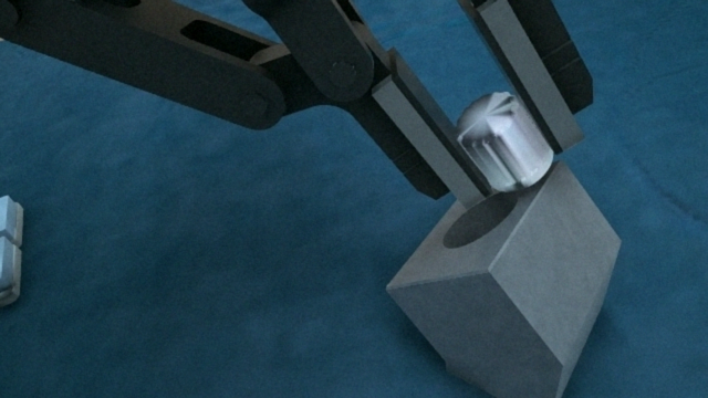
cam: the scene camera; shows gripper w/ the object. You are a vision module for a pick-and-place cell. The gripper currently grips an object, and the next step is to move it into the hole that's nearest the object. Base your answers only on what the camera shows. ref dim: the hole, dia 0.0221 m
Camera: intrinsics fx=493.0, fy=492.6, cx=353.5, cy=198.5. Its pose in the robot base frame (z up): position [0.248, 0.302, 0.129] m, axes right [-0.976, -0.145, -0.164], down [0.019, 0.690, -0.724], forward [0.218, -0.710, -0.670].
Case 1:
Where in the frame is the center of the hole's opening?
(479, 218)
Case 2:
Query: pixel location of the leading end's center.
(518, 162)
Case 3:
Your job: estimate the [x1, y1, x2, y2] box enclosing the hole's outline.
[443, 190, 518, 248]
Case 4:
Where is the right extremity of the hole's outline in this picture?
(517, 192)
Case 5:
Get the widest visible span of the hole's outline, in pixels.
90
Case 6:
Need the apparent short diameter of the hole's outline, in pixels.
30
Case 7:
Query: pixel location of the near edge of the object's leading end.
(536, 182)
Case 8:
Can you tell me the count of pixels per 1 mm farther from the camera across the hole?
1.4
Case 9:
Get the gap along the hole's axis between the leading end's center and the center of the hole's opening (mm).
6
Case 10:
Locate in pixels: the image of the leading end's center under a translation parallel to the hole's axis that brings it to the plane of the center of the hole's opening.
(531, 180)
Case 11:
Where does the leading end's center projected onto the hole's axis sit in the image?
(466, 201)
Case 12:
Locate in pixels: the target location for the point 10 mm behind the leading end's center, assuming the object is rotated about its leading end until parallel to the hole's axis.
(494, 130)
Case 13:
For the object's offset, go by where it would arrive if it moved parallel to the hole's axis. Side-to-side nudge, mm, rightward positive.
-16 mm
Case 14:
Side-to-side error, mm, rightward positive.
16 mm
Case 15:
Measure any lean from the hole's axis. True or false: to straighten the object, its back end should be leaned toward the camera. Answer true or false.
false
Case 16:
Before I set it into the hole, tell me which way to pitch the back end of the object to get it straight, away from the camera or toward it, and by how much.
Away from the camera by 28.0°
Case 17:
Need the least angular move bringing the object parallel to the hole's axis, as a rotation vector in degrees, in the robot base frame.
[23, 8, -14]
